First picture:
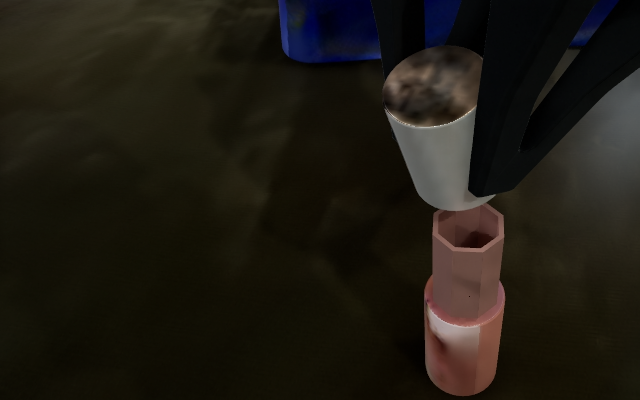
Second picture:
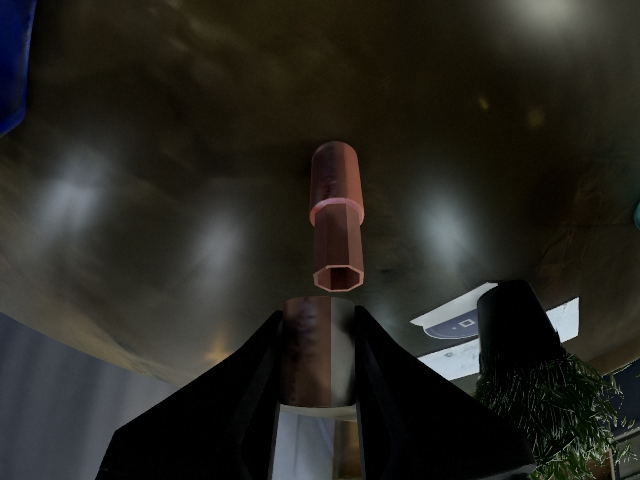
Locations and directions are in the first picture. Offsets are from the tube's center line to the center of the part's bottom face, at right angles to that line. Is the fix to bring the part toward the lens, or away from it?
Toward the lens, 8 mm.
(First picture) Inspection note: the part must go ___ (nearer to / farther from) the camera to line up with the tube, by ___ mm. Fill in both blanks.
Nearer to, 8 mm
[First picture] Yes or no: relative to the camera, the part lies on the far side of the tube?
Yes
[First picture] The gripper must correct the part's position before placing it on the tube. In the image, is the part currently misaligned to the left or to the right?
To the left
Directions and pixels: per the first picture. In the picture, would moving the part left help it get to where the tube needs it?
No
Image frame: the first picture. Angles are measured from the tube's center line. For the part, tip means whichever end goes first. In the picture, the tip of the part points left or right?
right
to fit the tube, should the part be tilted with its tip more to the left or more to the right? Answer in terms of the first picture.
left
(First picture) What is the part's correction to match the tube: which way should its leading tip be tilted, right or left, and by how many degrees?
Left, 11 degrees
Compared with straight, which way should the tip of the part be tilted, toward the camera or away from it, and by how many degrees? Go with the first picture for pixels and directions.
Toward the camera, 10°
